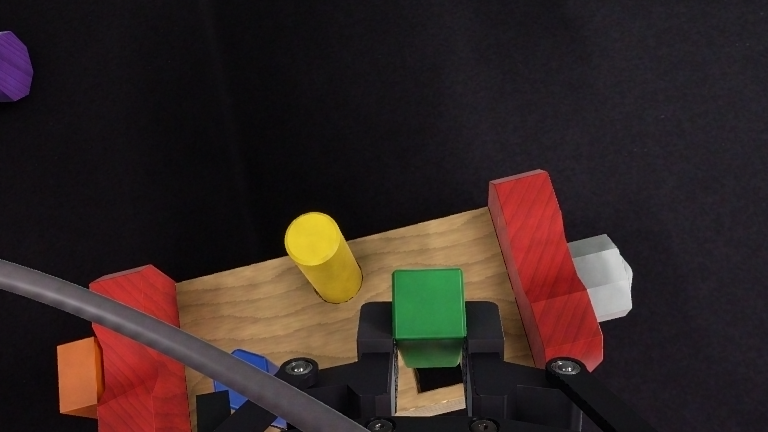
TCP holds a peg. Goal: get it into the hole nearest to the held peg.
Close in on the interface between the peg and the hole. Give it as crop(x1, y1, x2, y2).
crop(370, 270, 520, 420)
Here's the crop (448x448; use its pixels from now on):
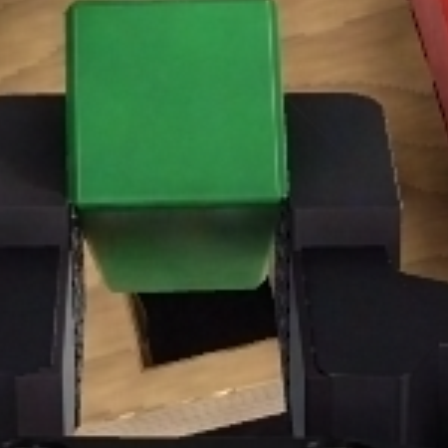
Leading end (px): (181, 209)
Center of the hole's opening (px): (198, 276)
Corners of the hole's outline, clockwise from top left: (108, 221), (253, 186), (291, 333), (142, 369)
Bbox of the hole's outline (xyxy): [108, 186, 291, 369]
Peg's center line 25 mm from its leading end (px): (178, 166)
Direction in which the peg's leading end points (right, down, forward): [0.07, 0.31, 0.95]
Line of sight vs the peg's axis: 8 degrees

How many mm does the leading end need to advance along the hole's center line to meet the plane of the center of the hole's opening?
Unclear when looking along the axis: probably 8 to 32 mm. A look from the side would help.
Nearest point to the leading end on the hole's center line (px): (186, 231)
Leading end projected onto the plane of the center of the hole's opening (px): (194, 257)

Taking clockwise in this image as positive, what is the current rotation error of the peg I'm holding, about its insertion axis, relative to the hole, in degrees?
+12°

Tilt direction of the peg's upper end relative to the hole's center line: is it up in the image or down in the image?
Down

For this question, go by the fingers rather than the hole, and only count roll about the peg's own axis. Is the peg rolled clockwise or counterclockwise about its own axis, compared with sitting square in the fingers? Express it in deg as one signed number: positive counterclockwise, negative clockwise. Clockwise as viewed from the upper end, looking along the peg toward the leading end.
1
